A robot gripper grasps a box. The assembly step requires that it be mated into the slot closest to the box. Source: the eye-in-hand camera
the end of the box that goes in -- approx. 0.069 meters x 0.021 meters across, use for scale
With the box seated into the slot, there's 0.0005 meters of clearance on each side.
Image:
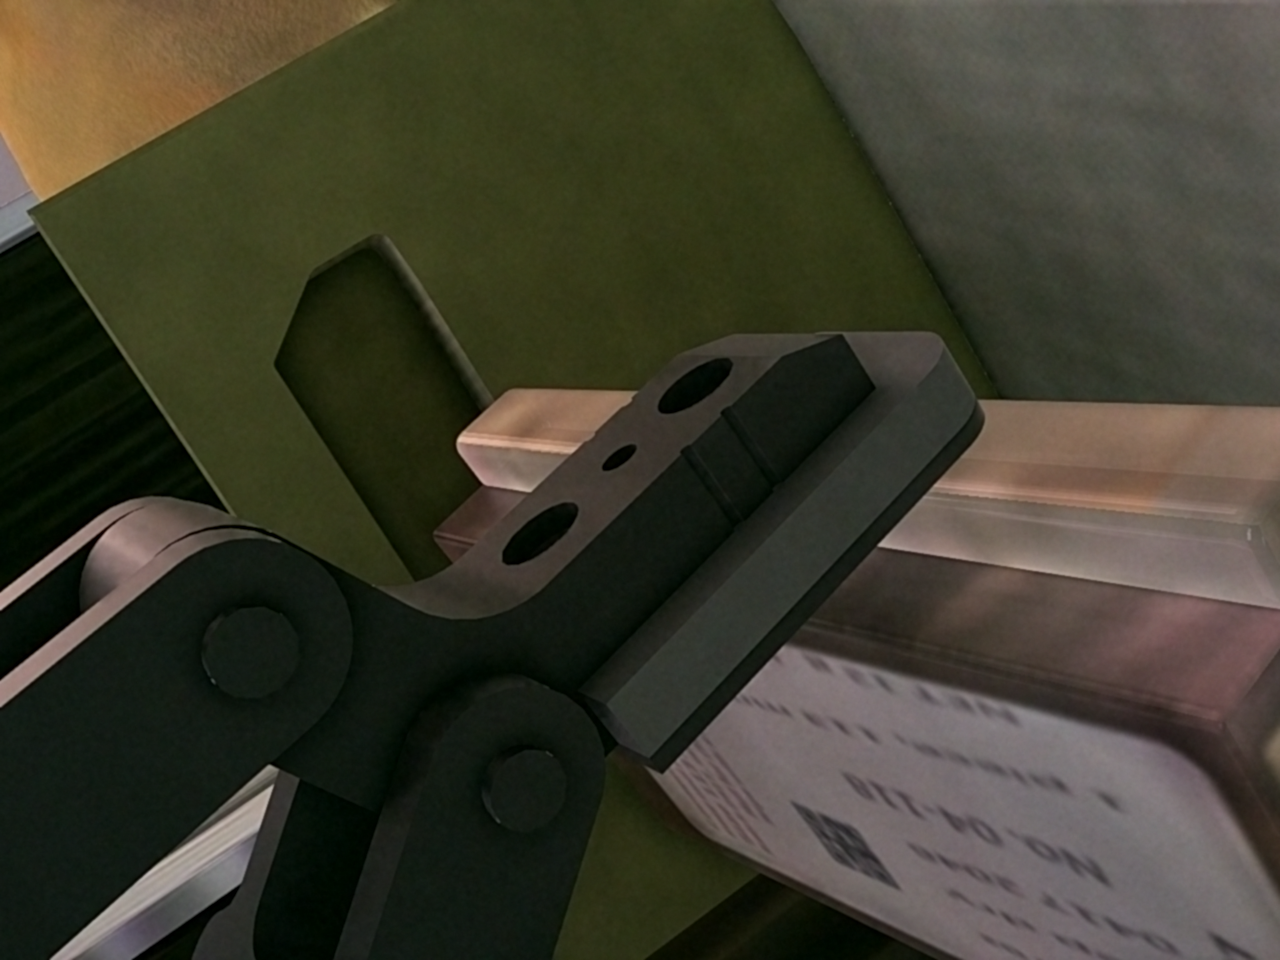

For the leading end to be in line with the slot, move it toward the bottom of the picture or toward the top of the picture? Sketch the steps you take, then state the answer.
Leading end at (608, 633), slot at (457, 495)
Gap along the axis ≈ 9.2 mm
Pushed straight in, it lands at (592, 624)
Its miss has a component of 132.3 px toward the bottom of the picture
Scale that way ≈ 7.35 px/mm
Offset = 132.3 / 7.35 = 18.0 mm
So: up
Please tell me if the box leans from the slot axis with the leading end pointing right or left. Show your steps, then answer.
Leading end at (608, 633)
50 mm back along its center line: (850, 704)
If it were straight, that would be at (731, 702)
The difference has a component of 126.1 px right
At about 9.31 px/mm, that's 126.1 / 9.31 = 13.5 mm
Its rear end leans asin(13.5 / 50) = 16° that way, so its leading end points left
So: left
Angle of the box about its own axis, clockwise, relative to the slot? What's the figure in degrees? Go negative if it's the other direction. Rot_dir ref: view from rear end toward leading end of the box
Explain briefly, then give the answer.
Across its leading end, its midline runs from (553, 689) to (660, 578)
Matched to the slot, that would run from (548, 681) to (666, 586)
So it's rolled about 8° counterclockwise
So: -8
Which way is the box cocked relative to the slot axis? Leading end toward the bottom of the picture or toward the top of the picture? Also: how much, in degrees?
1 degree up
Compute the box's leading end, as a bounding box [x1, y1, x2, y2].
[433, 389, 778, 825]
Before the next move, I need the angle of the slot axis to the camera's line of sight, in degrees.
9
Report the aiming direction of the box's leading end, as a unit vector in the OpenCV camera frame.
[-0.51, -0.06, 0.86]
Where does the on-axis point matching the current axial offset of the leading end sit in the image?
(468, 498)
